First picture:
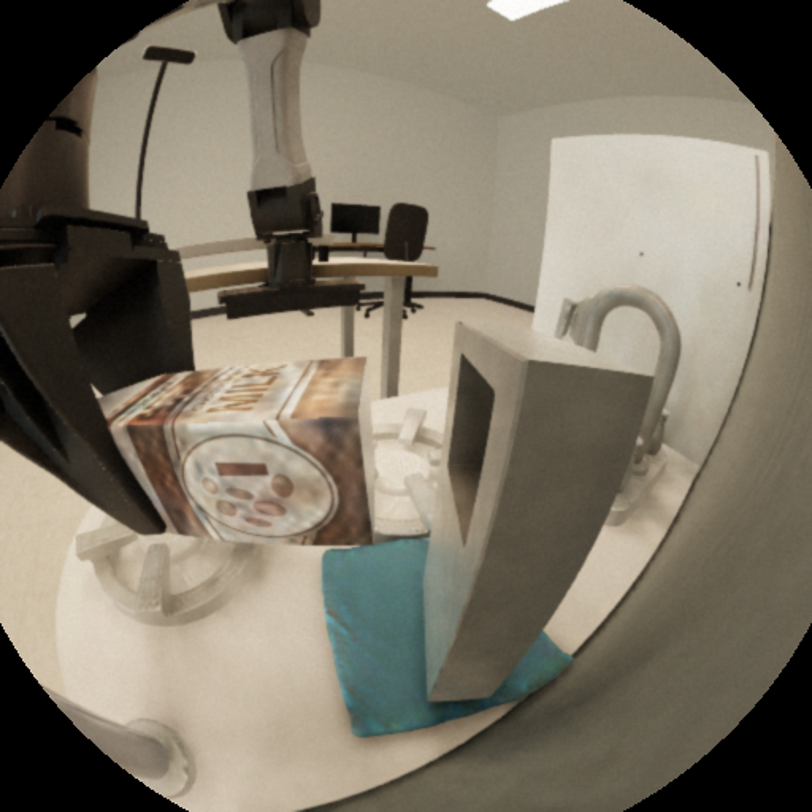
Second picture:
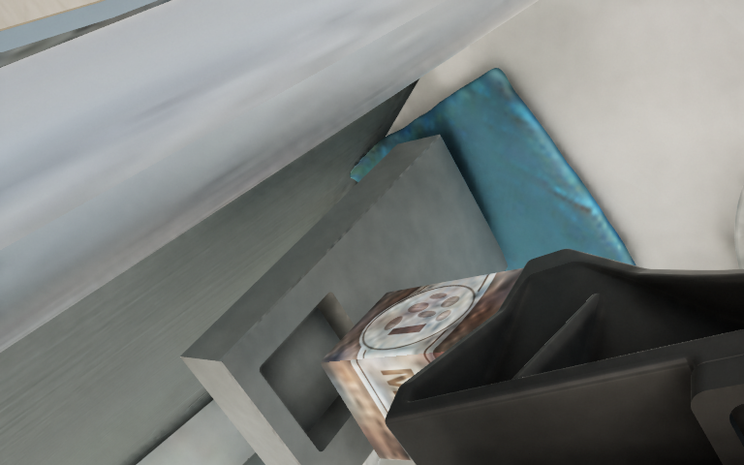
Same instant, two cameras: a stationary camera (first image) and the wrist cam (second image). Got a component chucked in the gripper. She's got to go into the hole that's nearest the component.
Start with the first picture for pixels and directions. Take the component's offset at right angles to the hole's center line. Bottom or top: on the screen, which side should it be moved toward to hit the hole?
top
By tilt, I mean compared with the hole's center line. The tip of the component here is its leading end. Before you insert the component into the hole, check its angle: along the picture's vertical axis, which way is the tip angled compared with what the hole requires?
Up
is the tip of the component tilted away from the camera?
yes
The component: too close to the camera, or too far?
Too far
